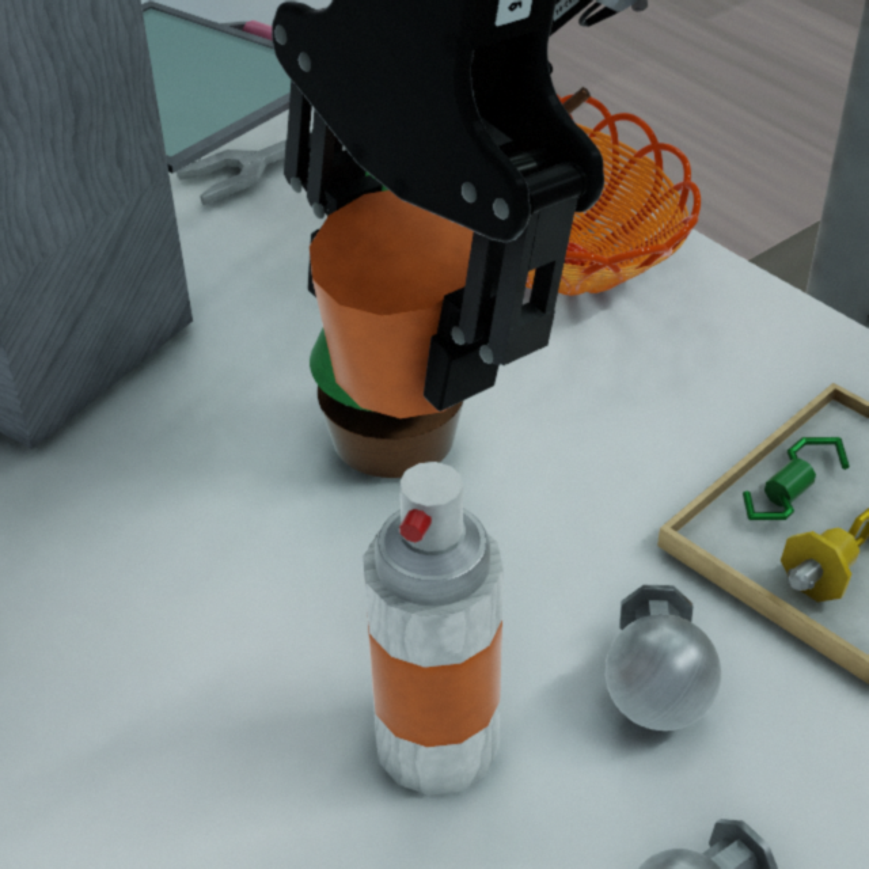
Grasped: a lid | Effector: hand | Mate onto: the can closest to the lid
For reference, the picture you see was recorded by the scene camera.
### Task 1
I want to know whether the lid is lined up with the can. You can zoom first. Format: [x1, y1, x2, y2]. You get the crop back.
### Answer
[280, 130, 680, 530]
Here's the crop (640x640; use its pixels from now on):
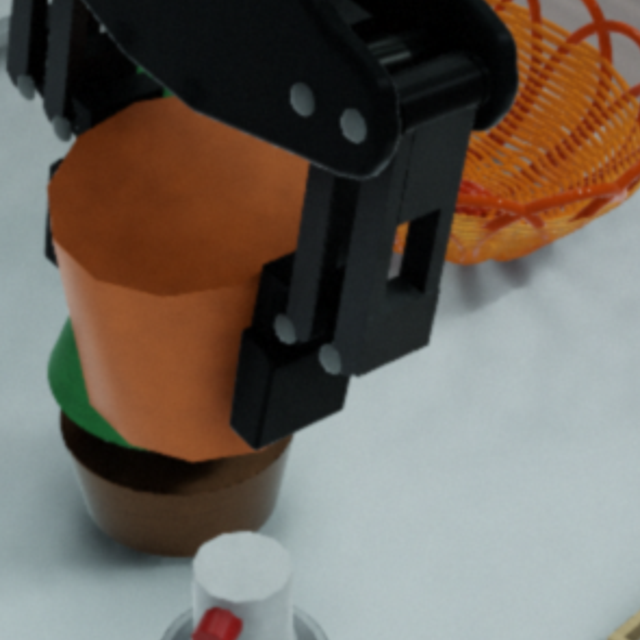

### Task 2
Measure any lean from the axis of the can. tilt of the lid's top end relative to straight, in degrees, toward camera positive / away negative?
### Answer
+9.8°

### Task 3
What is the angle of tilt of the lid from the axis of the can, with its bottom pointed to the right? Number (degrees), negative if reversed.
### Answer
4.6

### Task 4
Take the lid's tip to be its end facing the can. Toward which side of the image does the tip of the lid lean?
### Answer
Right
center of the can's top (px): [241, 565]
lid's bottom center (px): [212, 359]
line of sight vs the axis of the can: 45.1 deg
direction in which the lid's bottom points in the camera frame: [0.09, 0.60, 0.80]
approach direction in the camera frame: [0.01, 0.73, 0.68]
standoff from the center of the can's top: 50.2 mm
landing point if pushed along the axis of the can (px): [219, 573]
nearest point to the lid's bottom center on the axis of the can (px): [237, 351]
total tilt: 10.8 deg
